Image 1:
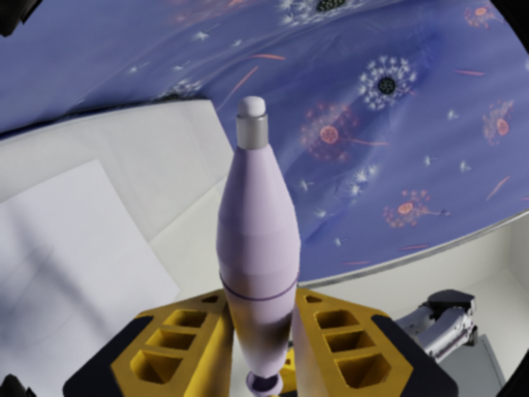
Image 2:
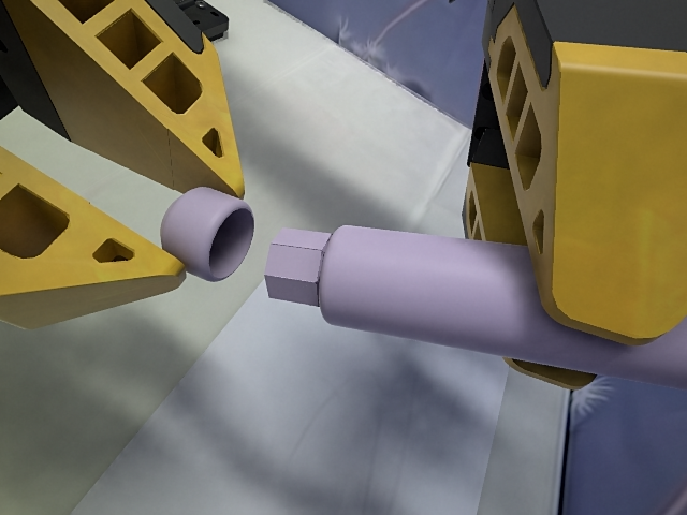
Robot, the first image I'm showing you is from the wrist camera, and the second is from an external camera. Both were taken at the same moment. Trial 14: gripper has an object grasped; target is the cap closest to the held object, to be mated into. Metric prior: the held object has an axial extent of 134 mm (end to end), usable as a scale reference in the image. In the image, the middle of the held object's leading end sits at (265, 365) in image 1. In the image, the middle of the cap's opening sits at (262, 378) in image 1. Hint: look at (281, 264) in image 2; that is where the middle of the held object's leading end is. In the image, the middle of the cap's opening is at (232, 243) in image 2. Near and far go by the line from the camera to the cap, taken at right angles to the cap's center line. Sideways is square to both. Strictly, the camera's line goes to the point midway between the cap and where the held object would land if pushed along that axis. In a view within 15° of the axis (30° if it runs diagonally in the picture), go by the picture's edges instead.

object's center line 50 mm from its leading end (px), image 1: (263, 329)
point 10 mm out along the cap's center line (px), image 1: (259, 372)
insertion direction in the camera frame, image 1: [0.18, 0.90, 0.40]
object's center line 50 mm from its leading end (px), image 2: (520, 300)
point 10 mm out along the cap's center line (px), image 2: (268, 258)
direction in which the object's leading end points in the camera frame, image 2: [-0.96, -0.13, 0.25]
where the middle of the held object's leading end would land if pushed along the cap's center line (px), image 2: (223, 240)
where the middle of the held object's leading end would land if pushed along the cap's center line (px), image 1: (269, 375)
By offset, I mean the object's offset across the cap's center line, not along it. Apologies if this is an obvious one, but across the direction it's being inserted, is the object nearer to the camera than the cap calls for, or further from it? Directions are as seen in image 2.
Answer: nearer
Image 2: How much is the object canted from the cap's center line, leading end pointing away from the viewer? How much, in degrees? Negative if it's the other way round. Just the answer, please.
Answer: 4.3
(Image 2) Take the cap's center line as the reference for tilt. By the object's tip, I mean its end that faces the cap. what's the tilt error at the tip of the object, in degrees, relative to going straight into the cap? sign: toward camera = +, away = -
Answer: -4.3°
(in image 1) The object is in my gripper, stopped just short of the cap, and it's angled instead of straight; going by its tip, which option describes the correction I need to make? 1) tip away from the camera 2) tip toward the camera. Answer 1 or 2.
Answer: 2
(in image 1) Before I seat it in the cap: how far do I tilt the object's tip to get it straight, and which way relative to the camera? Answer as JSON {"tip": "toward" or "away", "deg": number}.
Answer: {"tip": "toward", "deg": 12.8}
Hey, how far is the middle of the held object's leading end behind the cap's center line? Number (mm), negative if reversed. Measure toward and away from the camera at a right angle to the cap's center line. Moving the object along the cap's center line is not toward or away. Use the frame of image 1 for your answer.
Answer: 0.4
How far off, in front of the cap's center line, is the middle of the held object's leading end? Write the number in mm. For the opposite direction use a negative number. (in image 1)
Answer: -0.4
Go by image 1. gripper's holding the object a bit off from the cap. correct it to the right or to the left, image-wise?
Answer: to the left
